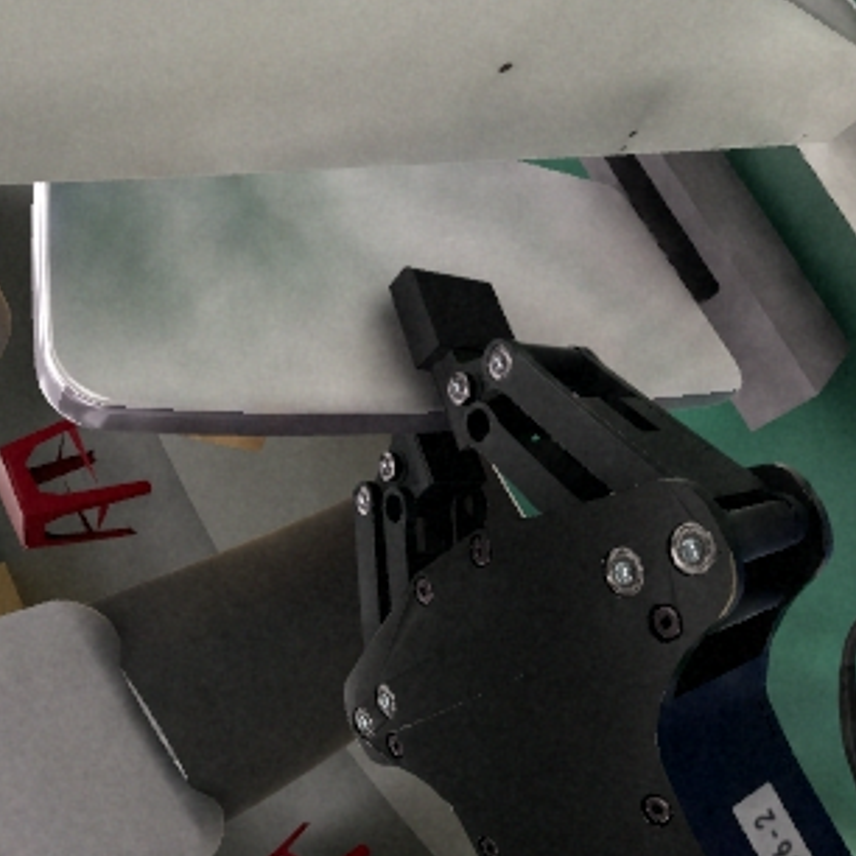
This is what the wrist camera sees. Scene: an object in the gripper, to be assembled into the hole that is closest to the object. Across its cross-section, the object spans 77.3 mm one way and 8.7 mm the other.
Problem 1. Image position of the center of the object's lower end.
(673, 289)

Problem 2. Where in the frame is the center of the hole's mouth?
(643, 193)

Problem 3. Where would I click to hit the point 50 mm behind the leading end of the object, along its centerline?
(558, 276)

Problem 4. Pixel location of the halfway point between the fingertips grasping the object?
(416, 310)

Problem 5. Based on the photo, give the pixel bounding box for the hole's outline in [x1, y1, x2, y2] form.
[569, 85, 722, 306]

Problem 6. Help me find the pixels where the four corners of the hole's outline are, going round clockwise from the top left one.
(569, 103), (589, 85), (722, 290), (698, 306)

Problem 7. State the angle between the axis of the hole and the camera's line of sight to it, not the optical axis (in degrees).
25°

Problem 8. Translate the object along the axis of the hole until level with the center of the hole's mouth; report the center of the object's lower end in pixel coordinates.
(689, 282)

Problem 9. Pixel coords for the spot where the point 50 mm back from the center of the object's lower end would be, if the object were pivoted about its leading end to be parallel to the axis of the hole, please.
(590, 325)

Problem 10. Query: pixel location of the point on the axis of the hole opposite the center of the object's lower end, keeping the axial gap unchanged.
(625, 195)

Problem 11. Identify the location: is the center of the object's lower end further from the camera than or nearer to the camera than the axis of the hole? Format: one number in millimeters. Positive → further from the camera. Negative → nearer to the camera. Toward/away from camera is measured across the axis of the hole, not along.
-7.0

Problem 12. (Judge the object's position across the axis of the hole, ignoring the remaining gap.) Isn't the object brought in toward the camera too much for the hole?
Yes

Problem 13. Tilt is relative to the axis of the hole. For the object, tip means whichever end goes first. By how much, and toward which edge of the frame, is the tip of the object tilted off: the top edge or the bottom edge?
15° toward the bottom edge

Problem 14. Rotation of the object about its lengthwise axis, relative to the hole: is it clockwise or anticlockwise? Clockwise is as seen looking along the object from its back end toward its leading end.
anticlockwise

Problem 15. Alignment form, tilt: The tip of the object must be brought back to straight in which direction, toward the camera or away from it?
The tip must be brought back 8° away from the camera.

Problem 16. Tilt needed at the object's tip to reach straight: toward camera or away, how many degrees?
Away, 8°
